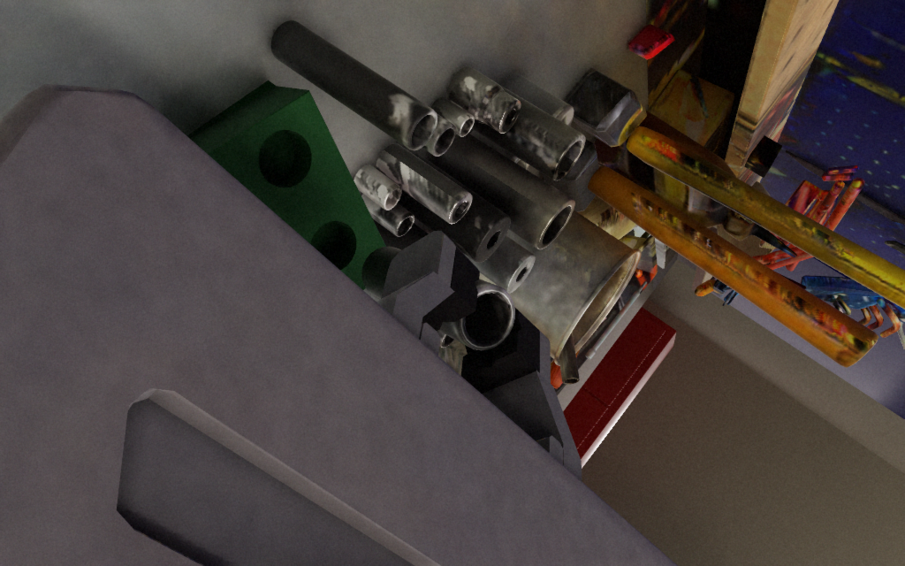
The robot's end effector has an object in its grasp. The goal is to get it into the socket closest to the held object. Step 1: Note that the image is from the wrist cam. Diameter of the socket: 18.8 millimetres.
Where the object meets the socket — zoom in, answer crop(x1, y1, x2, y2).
crop(280, 180, 430, 330)
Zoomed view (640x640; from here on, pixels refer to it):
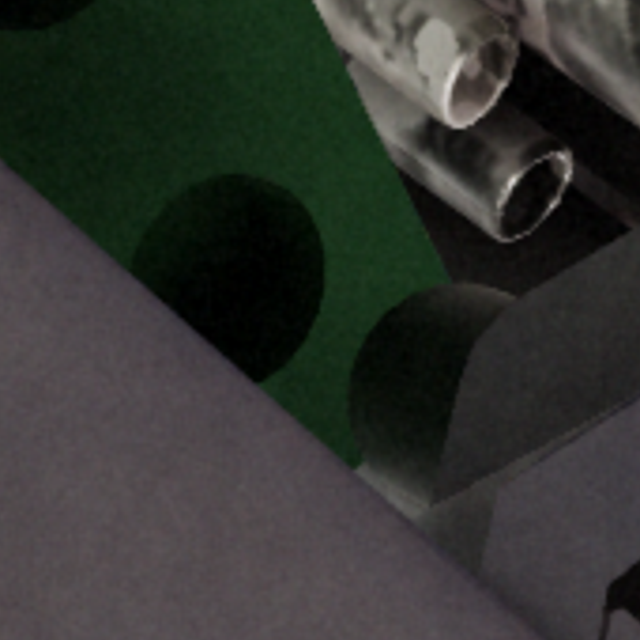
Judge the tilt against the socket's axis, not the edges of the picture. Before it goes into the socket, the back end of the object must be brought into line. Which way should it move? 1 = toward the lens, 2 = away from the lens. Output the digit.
2
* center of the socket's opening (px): (228, 285)
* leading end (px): (446, 390)
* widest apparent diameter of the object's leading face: 225 px
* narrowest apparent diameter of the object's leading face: 200 px
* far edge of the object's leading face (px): (536, 430)
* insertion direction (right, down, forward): [-0.63, -0.26, 0.74]
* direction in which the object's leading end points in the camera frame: [-0.49, -0.20, 0.85]
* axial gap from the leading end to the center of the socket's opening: 33.2 mm
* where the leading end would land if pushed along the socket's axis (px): (224, 291)
